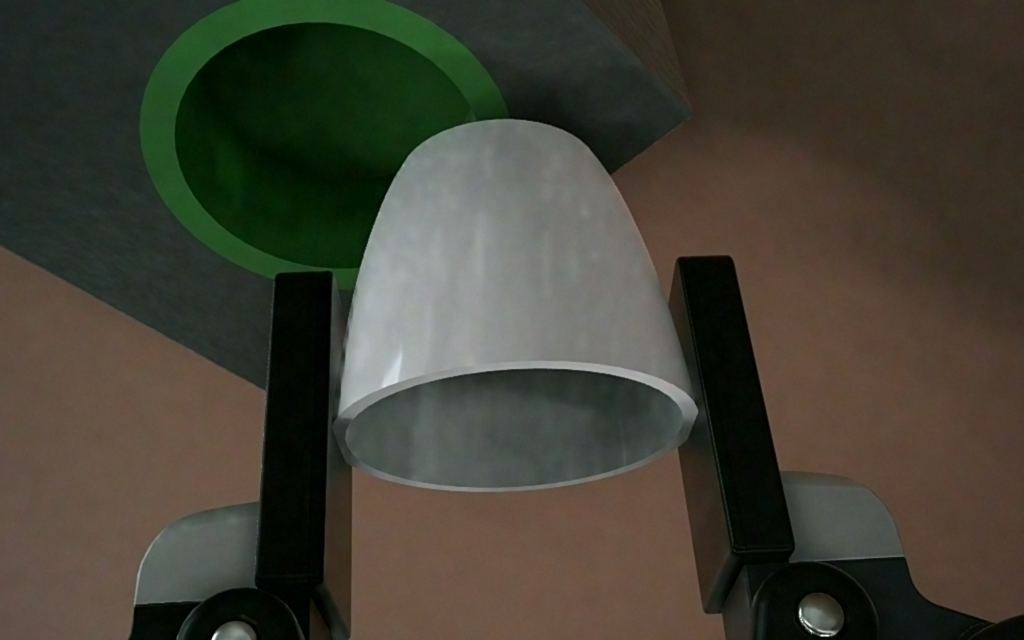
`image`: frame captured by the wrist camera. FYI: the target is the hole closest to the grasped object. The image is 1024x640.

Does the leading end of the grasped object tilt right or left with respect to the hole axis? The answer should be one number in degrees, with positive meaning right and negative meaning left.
-2
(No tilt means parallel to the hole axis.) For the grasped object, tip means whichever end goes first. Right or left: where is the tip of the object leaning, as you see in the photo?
left
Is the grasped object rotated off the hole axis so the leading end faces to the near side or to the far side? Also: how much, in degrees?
17° to the near side
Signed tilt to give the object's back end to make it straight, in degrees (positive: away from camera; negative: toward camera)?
-17°
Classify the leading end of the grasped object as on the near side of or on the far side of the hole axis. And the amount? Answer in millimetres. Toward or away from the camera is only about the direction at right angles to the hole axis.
3.1 mm to the near side
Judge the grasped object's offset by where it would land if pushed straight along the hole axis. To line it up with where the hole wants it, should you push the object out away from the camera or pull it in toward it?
Push out
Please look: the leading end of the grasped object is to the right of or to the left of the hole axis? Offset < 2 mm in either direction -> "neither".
Right
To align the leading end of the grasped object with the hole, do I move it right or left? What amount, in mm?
22.7 mm left
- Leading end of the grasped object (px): [499, 180]
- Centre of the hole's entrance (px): [331, 158]
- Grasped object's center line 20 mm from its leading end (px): [507, 314]
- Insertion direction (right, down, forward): [-0.05, -0.72, 0.69]
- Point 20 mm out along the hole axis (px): [320, 256]
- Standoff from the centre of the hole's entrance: 7.5 mm
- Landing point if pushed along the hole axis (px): [496, 146]
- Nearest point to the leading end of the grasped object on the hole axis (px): [327, 192]
